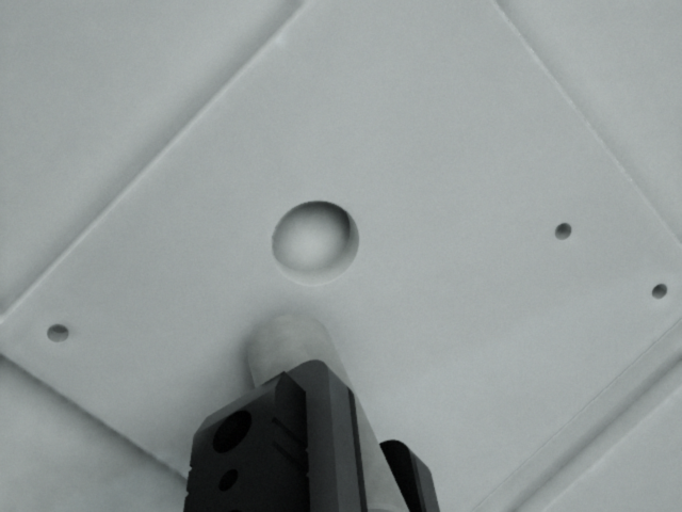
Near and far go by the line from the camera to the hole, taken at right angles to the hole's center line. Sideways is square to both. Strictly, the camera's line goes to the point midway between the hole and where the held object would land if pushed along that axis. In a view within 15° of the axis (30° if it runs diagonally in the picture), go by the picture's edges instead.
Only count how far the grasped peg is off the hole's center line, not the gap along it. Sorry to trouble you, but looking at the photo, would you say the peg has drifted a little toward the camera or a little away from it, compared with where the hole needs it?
away
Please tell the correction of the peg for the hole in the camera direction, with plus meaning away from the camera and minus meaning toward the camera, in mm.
-14.0 mm
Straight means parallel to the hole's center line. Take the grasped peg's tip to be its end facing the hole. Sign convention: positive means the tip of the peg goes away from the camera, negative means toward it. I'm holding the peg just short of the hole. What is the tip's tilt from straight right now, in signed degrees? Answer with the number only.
-6
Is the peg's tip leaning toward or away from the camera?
It's leaning toward the camera.
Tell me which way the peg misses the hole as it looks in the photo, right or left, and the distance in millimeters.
Left, 12.7 millimeters
